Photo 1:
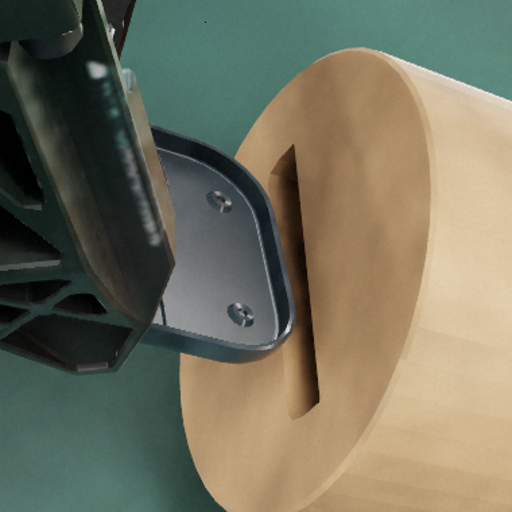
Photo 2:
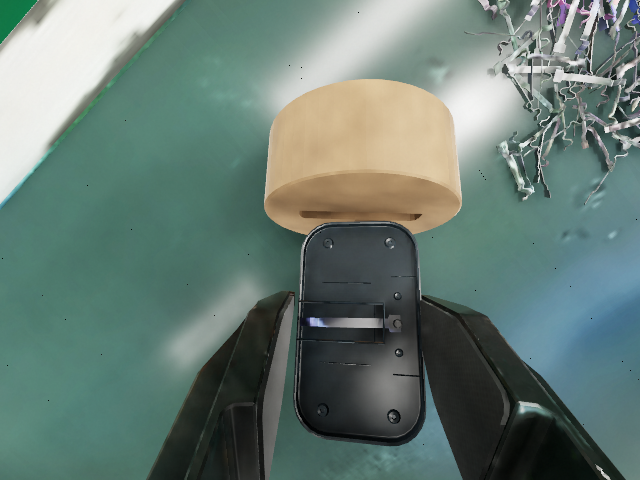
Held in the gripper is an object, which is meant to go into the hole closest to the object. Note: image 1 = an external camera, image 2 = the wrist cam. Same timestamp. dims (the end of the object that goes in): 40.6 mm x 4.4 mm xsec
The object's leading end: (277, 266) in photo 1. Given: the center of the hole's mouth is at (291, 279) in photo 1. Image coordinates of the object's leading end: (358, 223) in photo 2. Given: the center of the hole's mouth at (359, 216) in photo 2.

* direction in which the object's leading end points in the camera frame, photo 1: [0.80, 0.23, 0.56]

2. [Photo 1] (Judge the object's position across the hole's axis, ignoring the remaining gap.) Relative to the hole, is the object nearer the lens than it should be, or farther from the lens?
Nearer

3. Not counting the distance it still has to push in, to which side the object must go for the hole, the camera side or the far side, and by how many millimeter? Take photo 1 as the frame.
To the far side, 1.0 mm.
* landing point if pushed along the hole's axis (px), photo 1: (297, 271)
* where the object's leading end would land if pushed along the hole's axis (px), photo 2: (358, 214)
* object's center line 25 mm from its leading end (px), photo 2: (358, 292)

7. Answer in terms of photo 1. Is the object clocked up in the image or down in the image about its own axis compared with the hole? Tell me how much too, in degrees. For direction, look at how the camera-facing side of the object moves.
10.3° up

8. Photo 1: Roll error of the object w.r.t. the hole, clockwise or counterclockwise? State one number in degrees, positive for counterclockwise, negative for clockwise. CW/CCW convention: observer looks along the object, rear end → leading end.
10.3
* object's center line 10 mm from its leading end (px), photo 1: (214, 248)
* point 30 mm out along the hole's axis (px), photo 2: (359, 298)
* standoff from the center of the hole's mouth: 3.3 mm

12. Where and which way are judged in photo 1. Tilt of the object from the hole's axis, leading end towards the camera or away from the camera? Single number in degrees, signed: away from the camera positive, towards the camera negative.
-0.3

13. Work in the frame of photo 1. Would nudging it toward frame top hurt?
Yes

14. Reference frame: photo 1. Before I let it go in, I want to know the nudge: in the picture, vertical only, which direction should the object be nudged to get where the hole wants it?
Down
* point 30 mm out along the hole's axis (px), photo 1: (96, 227)
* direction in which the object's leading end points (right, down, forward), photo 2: [0.04, -0.96, 0.26]
